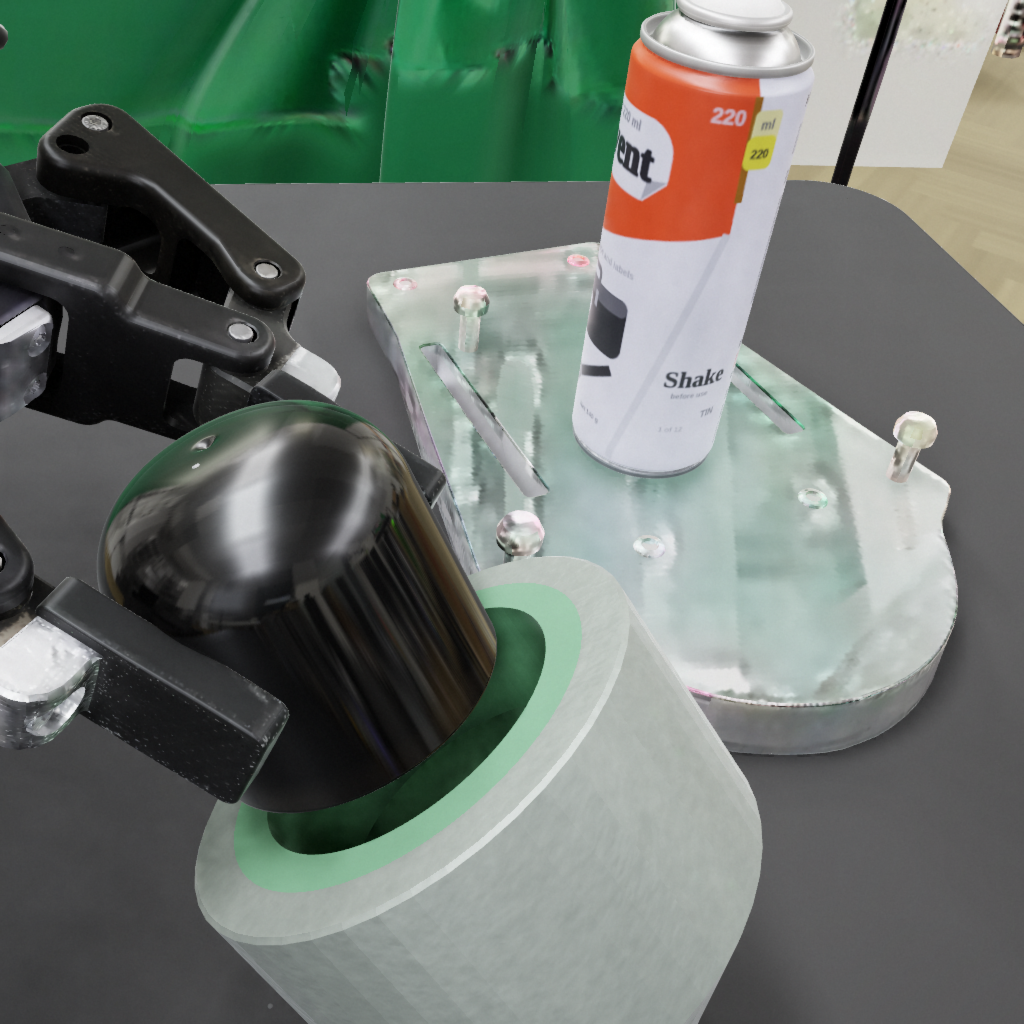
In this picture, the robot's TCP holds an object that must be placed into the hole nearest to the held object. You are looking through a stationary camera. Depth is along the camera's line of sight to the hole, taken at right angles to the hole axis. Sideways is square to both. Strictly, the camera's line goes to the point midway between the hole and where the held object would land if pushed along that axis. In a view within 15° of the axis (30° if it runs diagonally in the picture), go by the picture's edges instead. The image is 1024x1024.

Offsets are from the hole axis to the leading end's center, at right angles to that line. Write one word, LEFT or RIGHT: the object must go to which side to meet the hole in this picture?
RIGHT
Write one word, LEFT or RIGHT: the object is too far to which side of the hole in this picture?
LEFT
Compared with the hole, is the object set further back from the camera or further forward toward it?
Further back
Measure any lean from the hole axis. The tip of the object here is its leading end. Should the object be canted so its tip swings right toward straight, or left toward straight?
Right
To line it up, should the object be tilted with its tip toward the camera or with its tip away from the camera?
Tilt it 10° with its tip toward the camera.
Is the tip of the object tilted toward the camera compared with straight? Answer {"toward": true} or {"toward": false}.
{"toward": false}
